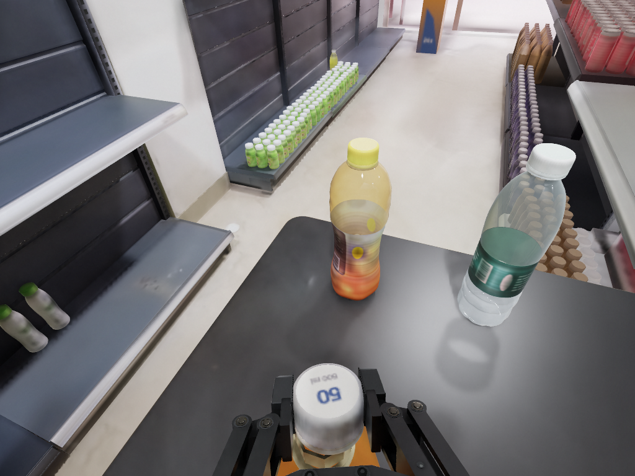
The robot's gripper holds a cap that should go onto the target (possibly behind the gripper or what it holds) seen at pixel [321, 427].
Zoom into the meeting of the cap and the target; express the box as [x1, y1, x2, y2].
[270, 346, 400, 476]
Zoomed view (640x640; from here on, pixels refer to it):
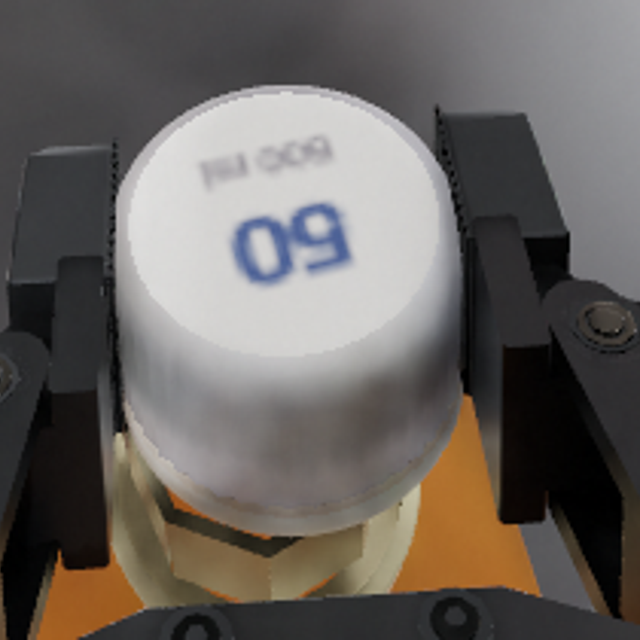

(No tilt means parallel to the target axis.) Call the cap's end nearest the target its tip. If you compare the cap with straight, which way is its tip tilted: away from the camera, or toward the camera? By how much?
Toward the camera, 15 degrees

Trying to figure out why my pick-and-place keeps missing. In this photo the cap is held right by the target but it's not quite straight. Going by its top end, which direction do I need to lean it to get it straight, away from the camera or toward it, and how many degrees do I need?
Toward the camera, 15°

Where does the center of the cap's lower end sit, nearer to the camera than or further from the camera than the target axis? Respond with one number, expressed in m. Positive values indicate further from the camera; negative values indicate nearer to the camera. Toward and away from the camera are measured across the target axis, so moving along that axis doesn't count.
0.0002

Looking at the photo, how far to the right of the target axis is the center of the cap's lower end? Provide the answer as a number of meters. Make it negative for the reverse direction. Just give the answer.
0.0036

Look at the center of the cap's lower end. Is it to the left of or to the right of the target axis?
right

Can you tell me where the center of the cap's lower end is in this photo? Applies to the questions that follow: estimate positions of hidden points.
[291, 365]

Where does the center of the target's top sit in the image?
[255, 402]

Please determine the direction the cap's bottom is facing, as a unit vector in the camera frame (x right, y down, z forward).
[0.05, 0.89, 0.46]

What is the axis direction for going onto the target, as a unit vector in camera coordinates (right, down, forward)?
[0.03, 0.74, 0.68]

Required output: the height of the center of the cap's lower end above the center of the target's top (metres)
0.0083 m

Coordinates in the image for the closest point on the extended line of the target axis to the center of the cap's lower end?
[253, 369]

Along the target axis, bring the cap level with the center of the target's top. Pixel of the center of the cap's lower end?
[292, 397]

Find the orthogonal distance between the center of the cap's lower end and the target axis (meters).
0.0036 m
